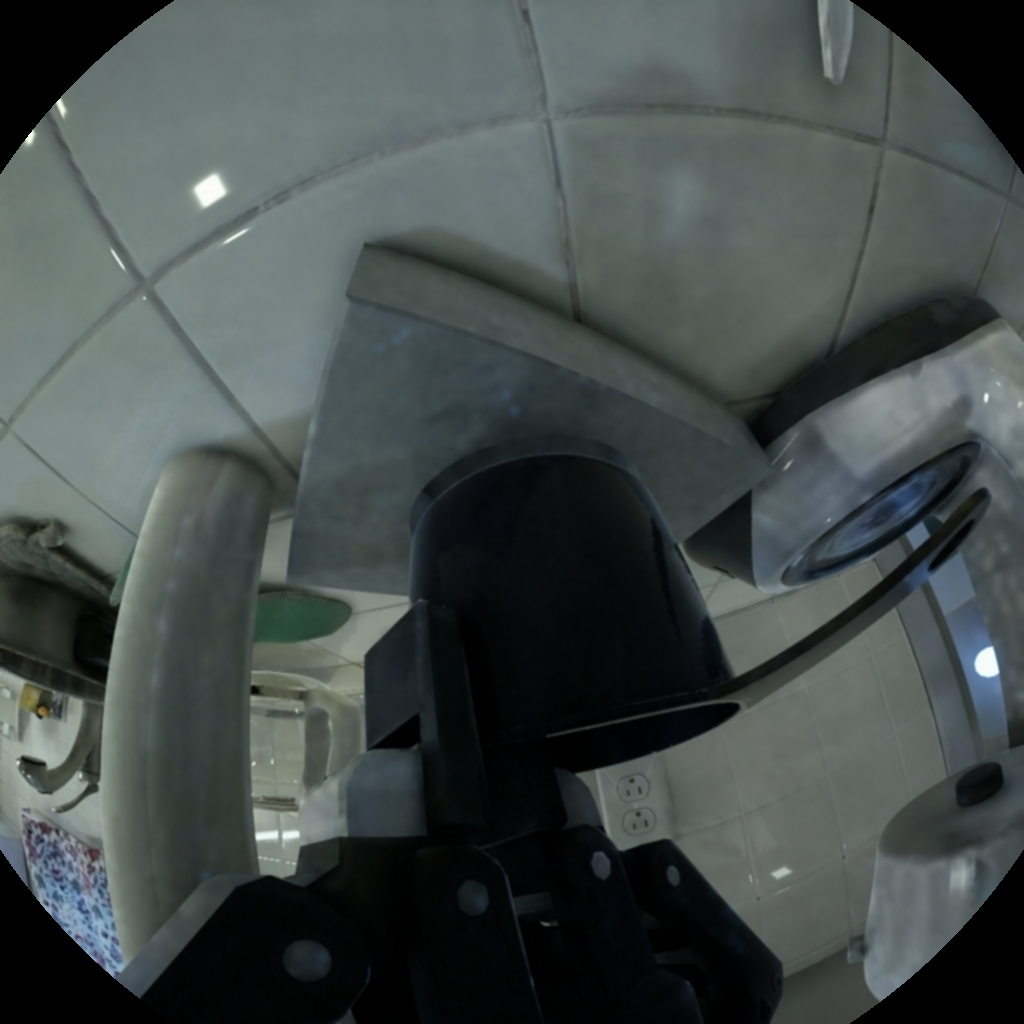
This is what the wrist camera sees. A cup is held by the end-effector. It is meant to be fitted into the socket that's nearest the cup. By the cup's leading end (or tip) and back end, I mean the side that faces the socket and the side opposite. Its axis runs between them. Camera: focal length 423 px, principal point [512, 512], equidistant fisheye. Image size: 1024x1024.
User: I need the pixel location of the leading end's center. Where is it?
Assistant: [536, 541]
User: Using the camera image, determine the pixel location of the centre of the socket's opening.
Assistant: [528, 519]
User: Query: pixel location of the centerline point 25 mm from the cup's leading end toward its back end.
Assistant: [552, 619]
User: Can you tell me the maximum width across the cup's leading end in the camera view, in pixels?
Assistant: 237
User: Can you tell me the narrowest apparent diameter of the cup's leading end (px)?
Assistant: 148
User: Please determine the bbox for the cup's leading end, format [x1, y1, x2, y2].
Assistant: [416, 449, 649, 601]
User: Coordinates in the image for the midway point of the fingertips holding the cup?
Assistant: [438, 644]
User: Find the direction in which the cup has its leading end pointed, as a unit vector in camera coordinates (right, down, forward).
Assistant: [-0.13, -0.74, 0.66]
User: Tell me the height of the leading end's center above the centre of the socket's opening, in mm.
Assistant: 16
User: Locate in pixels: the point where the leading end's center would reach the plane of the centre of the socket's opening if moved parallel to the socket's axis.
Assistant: [526, 497]
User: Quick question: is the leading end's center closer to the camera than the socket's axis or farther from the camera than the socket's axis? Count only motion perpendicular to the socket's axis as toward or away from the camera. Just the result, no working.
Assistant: closer
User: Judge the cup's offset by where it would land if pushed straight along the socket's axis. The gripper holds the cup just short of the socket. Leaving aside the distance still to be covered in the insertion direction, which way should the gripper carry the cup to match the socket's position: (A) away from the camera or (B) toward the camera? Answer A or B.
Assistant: A
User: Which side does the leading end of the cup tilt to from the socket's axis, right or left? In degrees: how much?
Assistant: 1° right
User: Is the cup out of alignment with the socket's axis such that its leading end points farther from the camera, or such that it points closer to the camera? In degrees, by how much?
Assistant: 8° farther
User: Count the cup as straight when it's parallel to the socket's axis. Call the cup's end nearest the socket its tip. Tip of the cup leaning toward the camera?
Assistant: No
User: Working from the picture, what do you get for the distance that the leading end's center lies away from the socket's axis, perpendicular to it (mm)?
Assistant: 13
